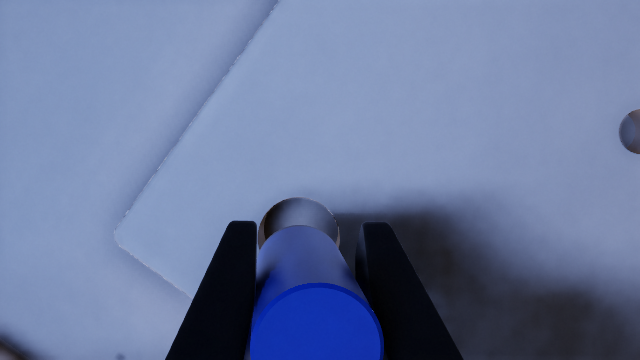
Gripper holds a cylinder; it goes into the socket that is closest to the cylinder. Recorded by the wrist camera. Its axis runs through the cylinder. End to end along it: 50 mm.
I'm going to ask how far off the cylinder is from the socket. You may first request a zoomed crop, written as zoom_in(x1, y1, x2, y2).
zoom_in(190, 150, 400, 360)
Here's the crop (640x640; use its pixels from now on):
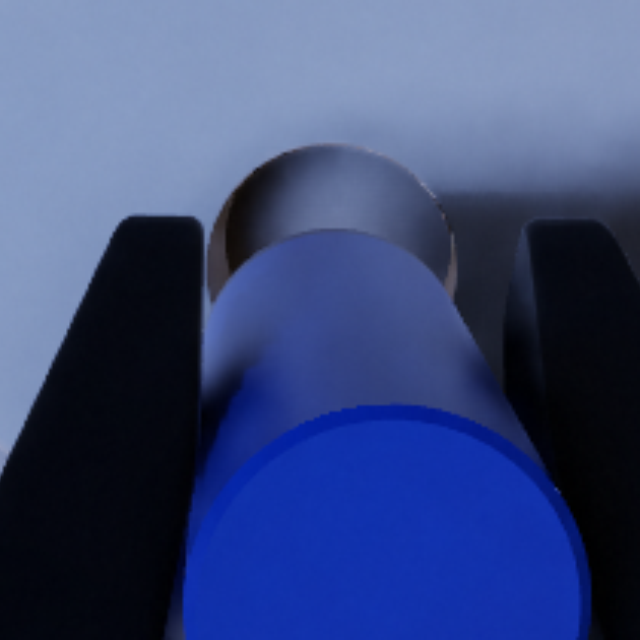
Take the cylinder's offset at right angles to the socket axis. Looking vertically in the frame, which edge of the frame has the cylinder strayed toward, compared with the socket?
The bottom edge
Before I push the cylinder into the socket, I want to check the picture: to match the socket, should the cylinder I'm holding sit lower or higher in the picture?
higher
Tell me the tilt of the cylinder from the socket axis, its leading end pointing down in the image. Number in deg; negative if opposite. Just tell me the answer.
0
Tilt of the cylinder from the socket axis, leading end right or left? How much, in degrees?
Left, 5°
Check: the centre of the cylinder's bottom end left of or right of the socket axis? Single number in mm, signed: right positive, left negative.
0.7
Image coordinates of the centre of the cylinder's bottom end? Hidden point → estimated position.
(333, 357)
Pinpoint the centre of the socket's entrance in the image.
(331, 268)
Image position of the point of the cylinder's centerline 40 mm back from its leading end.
(370, 535)
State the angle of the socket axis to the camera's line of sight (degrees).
9°
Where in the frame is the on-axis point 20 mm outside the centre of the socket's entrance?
(318, 319)
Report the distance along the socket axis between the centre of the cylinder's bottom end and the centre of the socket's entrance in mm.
Hard to tell from nearly end-on: probably 2 to 18 mm. A look from the side would settle it.
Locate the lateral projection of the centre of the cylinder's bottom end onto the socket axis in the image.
(322, 303)
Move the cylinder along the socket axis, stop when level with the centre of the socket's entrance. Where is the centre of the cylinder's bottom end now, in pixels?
(341, 317)
